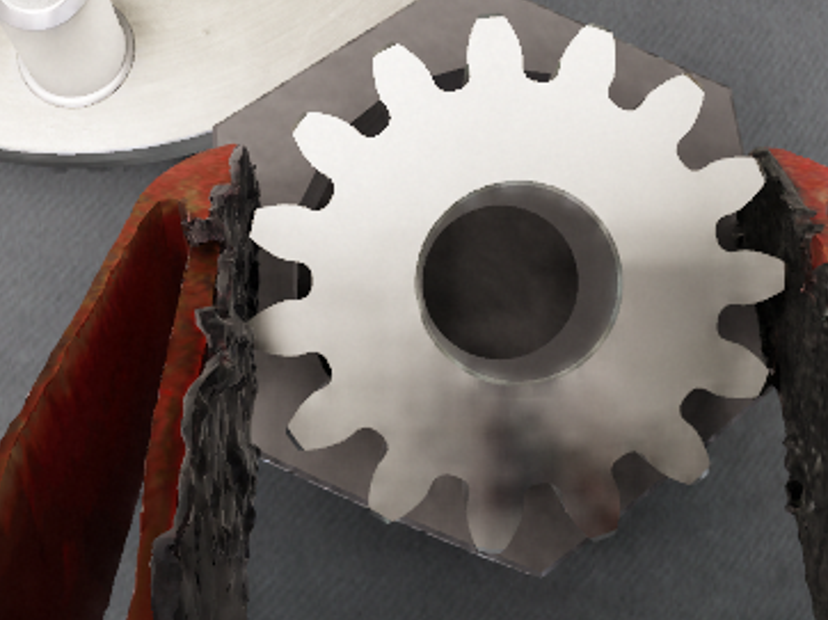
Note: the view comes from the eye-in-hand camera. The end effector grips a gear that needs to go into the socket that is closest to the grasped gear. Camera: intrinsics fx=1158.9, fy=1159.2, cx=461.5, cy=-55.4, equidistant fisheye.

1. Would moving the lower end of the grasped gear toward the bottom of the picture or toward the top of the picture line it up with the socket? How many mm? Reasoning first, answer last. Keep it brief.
Leading end at (500, 282), socket at (500, 258)
Gap along the axis ≈ 10.0 mm
Pushed straight in, it lands at (486, 299)
Its miss has a component of 41.5 px toward the bottom of the picture
Scale that way ≈ 9.16 px/mm
Offset = 41.5 / 9.16 = 4.5 mm
So: 4.5 mm up
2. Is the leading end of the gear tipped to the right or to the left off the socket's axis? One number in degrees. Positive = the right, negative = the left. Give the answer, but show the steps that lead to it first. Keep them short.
Leading end at (500, 282)
20 mm back along its center line: (514, 283)
If it were straight, that would be at (535, 237)
The difference has a component of 20.3 px to the left
At about 12.26 px/mm, that's 20.3 / 12.26 = 1.7 mm
Its back end leans asin(1.7 / 20) = 5° that way, so its leading end points to the right
So: 5
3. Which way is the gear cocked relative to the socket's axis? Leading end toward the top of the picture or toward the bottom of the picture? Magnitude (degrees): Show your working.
Leading end at (500, 282)
20 mm back along its center line: (514, 283)
If it were straight, that would be at (535, 237)
The difference has a component of 45.2 px toward the bottom of the picture
At about 12.02 px/mm, that's 45.2 / 12.02 = 3.8 mm
Its back end leans asin(3.8 / 20) = 11° that way, so its leading end points toward the top of the picture
So: 11 deg up
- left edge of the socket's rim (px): (291, 251)
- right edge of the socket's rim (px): (700, 258)
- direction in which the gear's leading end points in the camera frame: [-0.03, 0.28, 0.96]
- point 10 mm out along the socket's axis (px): (515, 237)
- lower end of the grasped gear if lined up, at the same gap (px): (515, 237)
